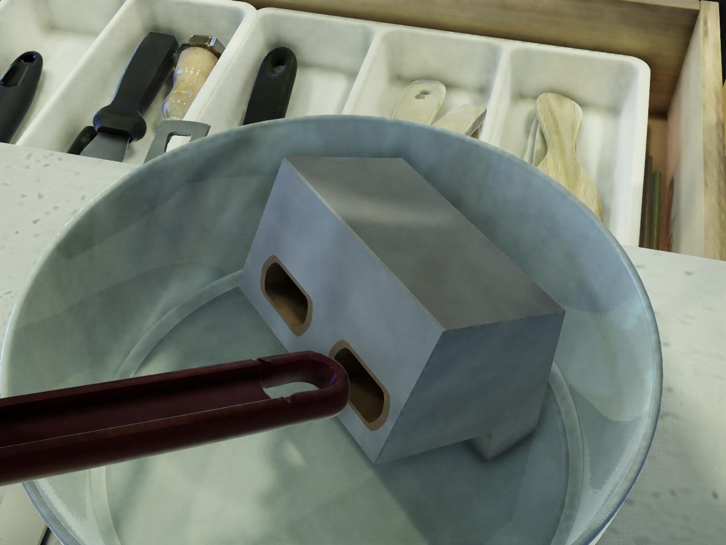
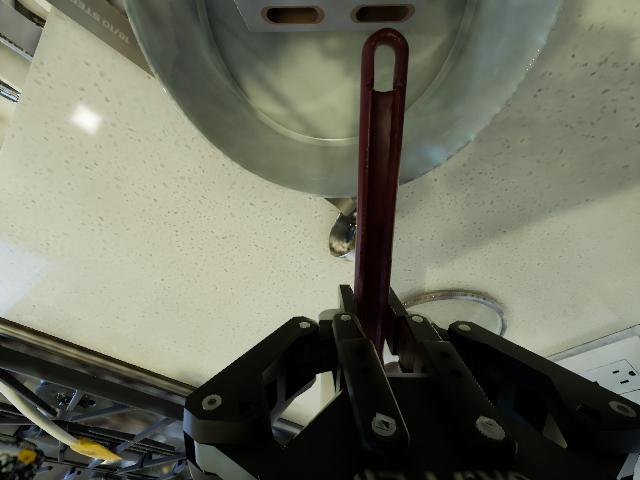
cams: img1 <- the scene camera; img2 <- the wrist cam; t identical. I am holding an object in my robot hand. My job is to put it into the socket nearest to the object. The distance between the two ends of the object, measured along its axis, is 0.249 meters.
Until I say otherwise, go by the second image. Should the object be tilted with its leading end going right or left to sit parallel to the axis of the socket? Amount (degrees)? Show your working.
Leading end at (386, 29)
50 mm back along its center line: (379, 152)
If it were straight, that would be at (382, 152)
The difference has a component of 2.6 px left
At about 2.21 px/mm, that's 2.6 / 2.21 = 1.2 mm
Its back end leans asin(1.2 / 50) = 1° that way, so its leading end points right
Final answer: 1° left
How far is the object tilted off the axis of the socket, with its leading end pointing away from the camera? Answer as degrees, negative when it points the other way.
-1
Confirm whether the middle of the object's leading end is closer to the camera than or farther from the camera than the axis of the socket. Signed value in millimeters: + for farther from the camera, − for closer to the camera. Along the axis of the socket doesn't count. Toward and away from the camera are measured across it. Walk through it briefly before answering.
The second image: leading end at (386, 29), socket at (381, 14)
The first image: leading end at (343, 379), socket at (357, 384)
Let g be the gap along the axis, d the offset away from the second image's camera, and s the offset to the right in the second image
s ≈ 2.1 mm
In the second image it looks 5.1 mm out along the axis: 0.9 g + 0.44 d = 5.1
In the first image it looks -2.1 mm across the axis (down is positive): 0.78 d + 0.63 s = -2.1
Solving: g = 7.8 mm, d = -4.4 mm
Final answer: -4.4
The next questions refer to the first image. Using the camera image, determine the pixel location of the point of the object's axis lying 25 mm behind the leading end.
(262, 393)
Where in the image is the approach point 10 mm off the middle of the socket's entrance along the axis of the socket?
(328, 390)
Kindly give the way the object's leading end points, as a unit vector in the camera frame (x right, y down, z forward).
[0.77, -0.07, 0.63]
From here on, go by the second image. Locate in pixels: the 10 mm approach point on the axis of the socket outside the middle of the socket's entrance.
(381, 40)
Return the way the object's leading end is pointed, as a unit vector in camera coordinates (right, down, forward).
[0.01, -0.97, -0.23]
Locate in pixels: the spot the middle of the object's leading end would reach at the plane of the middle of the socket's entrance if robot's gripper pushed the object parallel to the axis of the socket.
(387, 7)
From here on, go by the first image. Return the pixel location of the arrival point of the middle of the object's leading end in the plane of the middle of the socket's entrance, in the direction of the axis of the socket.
(366, 374)
